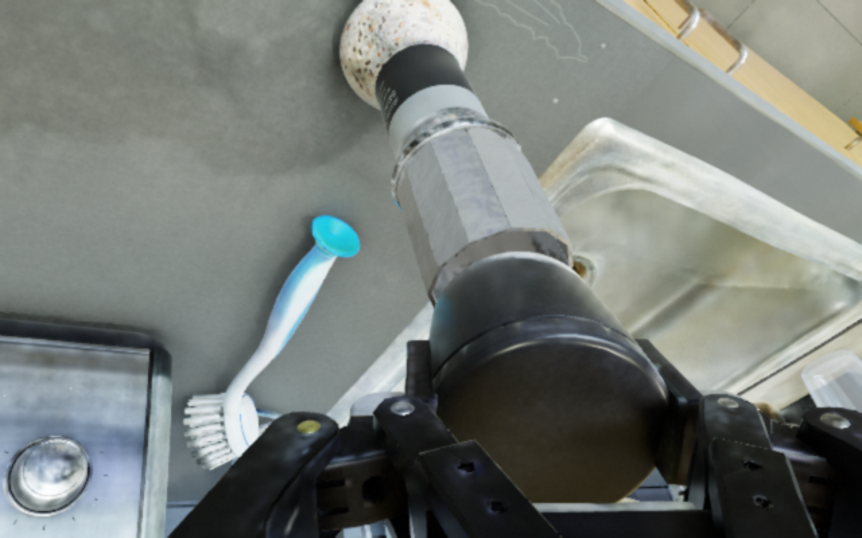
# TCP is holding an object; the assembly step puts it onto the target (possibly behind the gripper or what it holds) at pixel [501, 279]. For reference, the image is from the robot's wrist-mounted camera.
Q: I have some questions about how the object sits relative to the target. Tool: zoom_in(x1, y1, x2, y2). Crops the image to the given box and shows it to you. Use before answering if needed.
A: zoom_in(270, 88, 720, 538)
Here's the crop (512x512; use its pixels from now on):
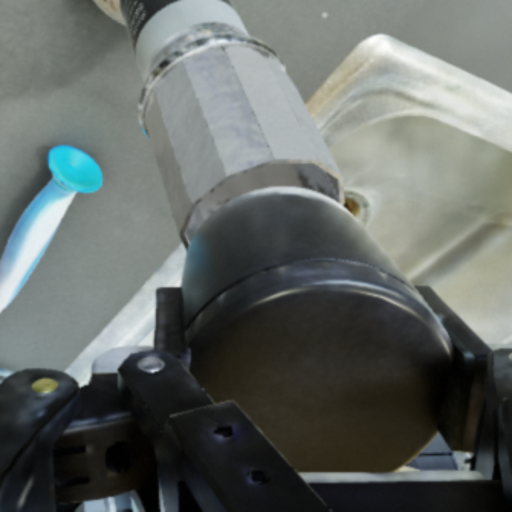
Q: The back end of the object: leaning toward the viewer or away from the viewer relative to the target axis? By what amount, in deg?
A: 27° toward
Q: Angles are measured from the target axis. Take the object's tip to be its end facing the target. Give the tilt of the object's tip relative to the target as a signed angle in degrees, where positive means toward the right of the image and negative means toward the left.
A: +4°
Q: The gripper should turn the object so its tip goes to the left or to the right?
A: So the tip goes to the left.
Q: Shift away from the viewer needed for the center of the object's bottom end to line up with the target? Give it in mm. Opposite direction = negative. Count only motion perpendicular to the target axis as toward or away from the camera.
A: -1.0
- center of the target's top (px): (263, 218)
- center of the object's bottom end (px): (275, 268)
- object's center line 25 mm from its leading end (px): (290, 324)
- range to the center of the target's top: 19.4 cm
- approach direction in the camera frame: [-0.25, -0.76, 0.60]
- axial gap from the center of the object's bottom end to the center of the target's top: 15.9 mm
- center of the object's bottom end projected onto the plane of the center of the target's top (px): (257, 222)
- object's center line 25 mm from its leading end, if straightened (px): (308, 349)
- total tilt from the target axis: 28°
